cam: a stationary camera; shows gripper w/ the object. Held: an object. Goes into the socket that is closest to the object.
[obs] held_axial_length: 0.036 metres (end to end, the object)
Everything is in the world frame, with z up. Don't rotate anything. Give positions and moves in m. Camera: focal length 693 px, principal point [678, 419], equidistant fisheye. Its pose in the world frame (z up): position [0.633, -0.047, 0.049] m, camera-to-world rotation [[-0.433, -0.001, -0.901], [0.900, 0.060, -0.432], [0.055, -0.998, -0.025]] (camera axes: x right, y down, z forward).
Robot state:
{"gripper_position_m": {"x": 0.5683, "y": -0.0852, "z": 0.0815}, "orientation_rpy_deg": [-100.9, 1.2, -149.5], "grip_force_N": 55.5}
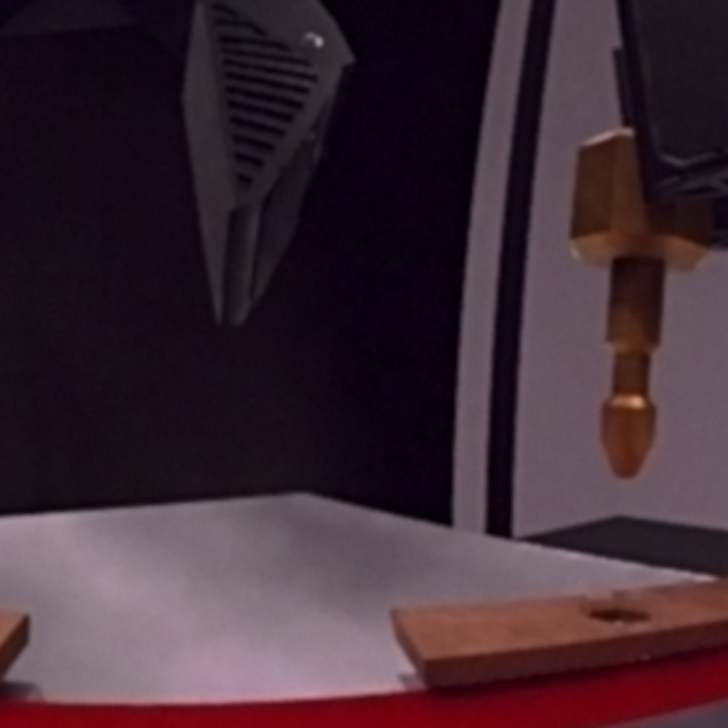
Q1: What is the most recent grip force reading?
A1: 55.5 N
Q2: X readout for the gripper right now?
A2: 0.5683
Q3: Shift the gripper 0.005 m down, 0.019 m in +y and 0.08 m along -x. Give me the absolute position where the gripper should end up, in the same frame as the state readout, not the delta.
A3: {"x": 0.4883, "y": -0.0662, "z": 0.0765}
